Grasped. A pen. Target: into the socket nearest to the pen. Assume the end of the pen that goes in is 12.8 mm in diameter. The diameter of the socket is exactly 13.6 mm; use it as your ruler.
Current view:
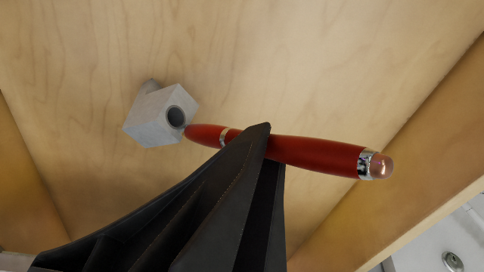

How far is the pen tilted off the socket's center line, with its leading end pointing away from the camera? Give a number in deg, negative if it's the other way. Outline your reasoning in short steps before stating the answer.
Leading end at [179, 129]
50 mm back along its center line: [225, 138]
If it were straight, that would be at [237, 117]
The difference has a component of 13.4 px closer to the camera
At about 1.21 px/mm, that's 13.4 / 1.21 = 11.1 mm
Its back end leans asin(11.1 / 50) = 13° that way, so its leading end points farther from the camera
So: +13

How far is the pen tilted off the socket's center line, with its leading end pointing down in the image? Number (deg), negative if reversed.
-10

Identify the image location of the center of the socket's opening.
[175, 117]

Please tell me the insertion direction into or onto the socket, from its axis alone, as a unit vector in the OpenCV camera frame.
[-0.77, 0.12, 0.63]

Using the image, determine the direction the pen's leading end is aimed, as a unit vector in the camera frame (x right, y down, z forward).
[-0.65, -0.11, 0.76]

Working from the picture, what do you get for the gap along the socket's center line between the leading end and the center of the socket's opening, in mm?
2.4 mm

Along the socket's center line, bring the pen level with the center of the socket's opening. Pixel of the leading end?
[176, 130]

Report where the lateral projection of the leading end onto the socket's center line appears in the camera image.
[178, 116]
